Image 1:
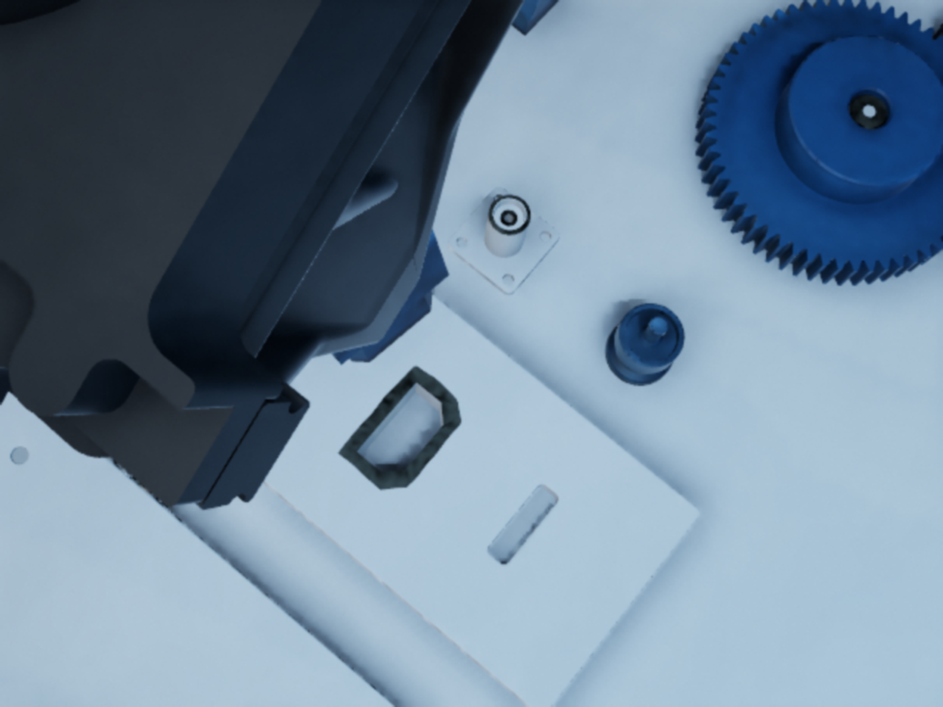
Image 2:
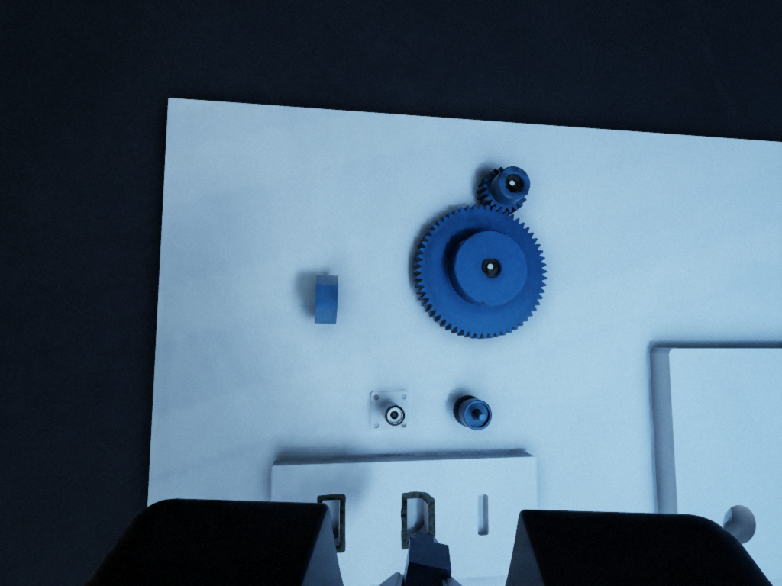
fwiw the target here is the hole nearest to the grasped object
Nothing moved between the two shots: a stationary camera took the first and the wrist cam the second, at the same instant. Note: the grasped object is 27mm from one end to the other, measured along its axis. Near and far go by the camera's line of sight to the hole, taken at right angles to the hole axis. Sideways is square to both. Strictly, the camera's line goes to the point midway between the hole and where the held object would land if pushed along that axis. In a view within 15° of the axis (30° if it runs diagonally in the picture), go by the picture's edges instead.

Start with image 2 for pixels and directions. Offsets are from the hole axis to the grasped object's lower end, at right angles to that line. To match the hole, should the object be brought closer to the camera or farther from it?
Farther

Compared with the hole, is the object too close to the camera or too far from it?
Too close

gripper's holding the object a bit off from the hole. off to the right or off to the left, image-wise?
to the left

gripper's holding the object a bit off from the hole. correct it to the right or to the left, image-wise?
to the right

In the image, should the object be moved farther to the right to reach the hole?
Yes

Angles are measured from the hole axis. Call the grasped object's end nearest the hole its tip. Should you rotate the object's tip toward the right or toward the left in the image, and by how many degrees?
Toward the left, 12°

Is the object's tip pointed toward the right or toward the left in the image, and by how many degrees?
Toward the right, 12°
